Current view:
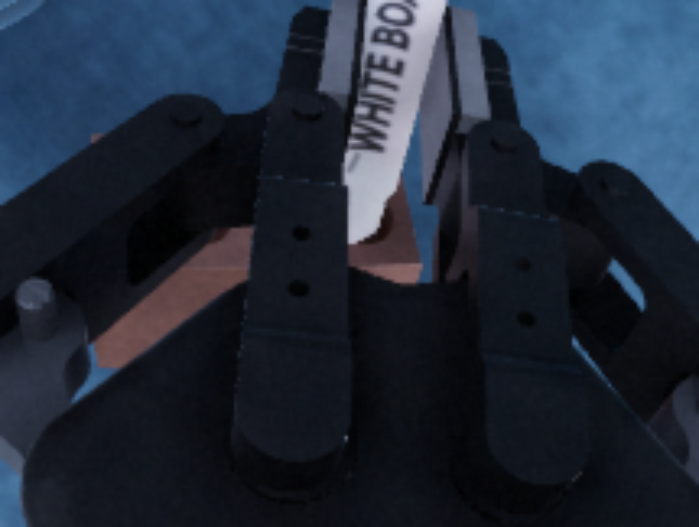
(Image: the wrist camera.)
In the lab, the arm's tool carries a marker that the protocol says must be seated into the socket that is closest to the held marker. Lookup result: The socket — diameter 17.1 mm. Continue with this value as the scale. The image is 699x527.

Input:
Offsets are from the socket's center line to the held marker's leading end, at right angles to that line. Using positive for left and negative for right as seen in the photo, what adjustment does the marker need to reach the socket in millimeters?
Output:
-1.9 mm

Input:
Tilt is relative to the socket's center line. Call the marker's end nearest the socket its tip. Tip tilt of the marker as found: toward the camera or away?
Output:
As found, the tip is tilted 6° toward the camera.

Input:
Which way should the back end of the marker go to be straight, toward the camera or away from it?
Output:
Toward the camera, by 6°.

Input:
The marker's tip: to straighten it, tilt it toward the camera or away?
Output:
Away, by 6°.

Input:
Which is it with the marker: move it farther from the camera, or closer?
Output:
Move it farther from the camera, 7.3 mm.

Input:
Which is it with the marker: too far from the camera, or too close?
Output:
Too close to the camera, 7.3 mm.

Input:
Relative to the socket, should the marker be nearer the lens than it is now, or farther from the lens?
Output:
Farther
